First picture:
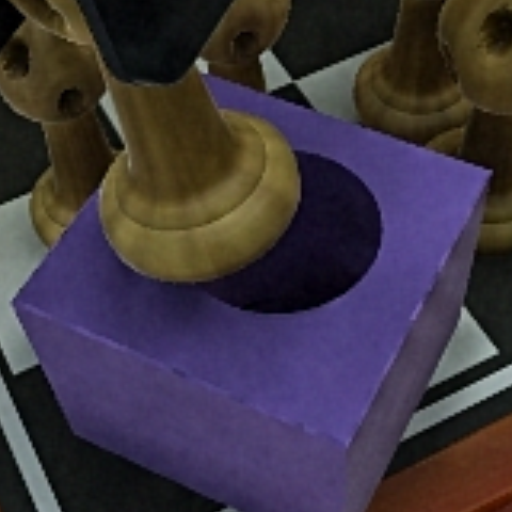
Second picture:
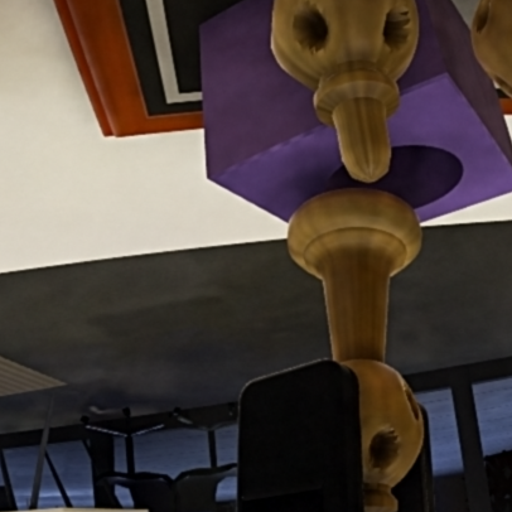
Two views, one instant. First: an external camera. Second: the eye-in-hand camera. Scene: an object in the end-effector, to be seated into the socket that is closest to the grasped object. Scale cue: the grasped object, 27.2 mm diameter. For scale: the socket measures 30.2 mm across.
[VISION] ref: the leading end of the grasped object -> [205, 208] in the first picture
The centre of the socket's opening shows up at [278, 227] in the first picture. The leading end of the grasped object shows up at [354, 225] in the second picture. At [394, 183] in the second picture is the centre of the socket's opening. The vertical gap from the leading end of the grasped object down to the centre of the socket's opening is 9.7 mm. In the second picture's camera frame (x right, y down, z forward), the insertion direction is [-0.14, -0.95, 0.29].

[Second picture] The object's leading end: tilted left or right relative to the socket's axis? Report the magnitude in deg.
Right, 6°
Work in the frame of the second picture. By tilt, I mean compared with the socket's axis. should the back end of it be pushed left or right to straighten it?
right
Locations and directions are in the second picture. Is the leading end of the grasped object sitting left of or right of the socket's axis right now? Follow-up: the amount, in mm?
Left, 9.9 mm
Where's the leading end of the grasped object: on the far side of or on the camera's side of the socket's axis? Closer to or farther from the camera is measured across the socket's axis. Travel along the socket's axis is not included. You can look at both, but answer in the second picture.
Camera's side
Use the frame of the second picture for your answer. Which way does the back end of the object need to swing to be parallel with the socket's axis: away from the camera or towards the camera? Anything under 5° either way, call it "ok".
Away
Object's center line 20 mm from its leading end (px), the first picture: [158, 95]
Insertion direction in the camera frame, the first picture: [0.05, 0.50, 0.87]
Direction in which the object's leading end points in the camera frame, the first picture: [0.22, 0.54, 0.81]
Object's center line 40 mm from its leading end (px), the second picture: [360, 414]
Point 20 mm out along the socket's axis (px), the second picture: [411, 268]
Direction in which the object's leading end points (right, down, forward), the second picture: [-0.02, -0.90, 0.44]
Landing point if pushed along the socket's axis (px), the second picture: [347, 184]
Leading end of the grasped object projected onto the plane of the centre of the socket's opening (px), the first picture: [211, 251]
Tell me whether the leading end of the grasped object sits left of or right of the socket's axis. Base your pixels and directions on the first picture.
Left
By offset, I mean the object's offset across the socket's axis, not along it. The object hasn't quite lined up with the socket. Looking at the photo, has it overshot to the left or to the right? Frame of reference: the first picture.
It has overshot to the left.
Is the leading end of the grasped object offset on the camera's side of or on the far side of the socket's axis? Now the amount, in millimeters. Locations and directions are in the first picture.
Camera's side, 3.0 mm
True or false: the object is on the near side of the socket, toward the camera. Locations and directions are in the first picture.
True
